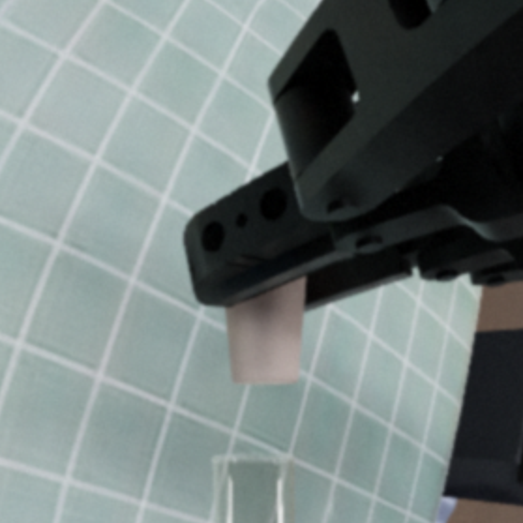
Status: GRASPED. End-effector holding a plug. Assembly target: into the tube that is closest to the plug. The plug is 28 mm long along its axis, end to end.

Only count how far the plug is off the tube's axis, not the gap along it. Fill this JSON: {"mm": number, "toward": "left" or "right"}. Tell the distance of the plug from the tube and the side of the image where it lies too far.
{"mm": 3, "toward": "right"}
